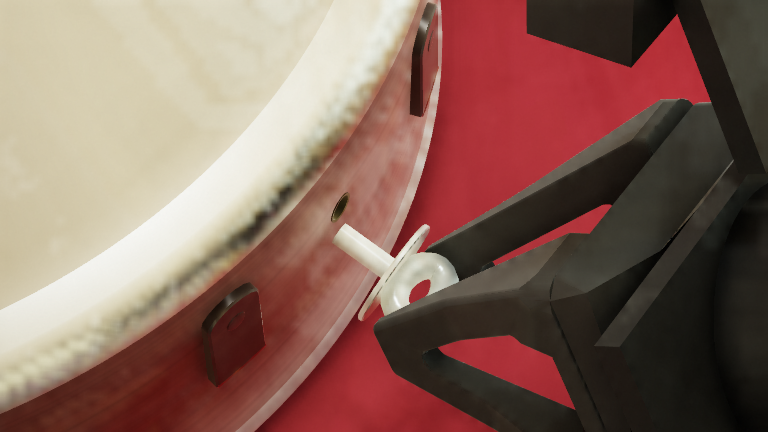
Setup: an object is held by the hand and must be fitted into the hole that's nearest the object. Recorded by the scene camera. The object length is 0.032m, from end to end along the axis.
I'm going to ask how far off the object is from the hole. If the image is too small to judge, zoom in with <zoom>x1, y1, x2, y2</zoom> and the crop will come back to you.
<zoom>260, 150, 470, 360</zoom>
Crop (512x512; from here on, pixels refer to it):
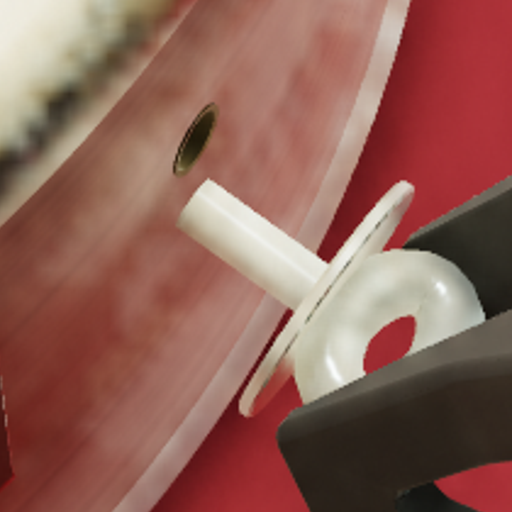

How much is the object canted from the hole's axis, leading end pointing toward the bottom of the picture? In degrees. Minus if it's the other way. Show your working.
Leading end at [192, 202]
20 mm back along its center line: [361, 324]
If it were straight, that would be at [371, 297]
The difference has a component of 28.6 px toward the bottom of the picture
At about 10.5 px/mm, that's 28.6 / 10.5 = 2.7 mm
Its rear end leans asin(2.7 / 20) = 8° that way, so its leading end points toward the top of the picture
So: -8

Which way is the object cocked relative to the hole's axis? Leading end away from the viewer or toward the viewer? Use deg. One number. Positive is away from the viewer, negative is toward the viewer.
-9

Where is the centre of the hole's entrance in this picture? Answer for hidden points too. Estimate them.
[198, 141]

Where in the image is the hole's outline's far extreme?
[205, 145]

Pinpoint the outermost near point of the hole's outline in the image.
[190, 137]

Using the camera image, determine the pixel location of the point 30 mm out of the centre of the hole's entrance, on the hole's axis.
[467, 283]

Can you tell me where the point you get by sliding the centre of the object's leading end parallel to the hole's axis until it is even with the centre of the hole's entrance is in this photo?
[167, 189]
